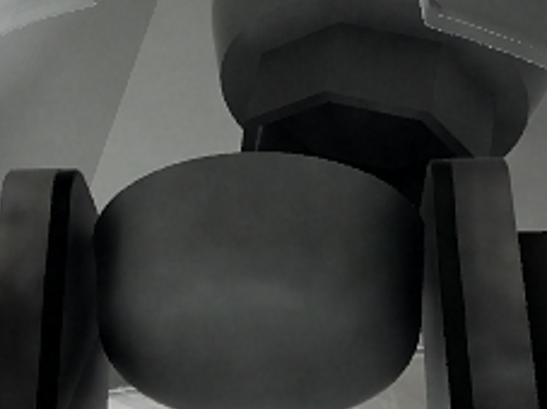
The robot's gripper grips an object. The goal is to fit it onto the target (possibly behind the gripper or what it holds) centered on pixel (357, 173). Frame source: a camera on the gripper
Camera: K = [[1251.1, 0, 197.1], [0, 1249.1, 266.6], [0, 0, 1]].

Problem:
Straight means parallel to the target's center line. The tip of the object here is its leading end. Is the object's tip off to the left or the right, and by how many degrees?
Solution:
The left, 10°

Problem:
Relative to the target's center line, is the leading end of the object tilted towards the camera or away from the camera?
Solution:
Away

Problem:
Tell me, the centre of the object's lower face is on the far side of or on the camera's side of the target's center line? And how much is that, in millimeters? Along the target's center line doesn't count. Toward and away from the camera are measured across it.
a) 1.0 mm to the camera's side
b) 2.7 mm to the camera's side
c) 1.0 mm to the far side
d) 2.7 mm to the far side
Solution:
a
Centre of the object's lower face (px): [258, 252]
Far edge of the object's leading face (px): [248, 331]

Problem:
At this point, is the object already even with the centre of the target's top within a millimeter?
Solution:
No
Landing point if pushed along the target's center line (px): [281, 152]
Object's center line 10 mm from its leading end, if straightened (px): [237, 346]
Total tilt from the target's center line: 11°
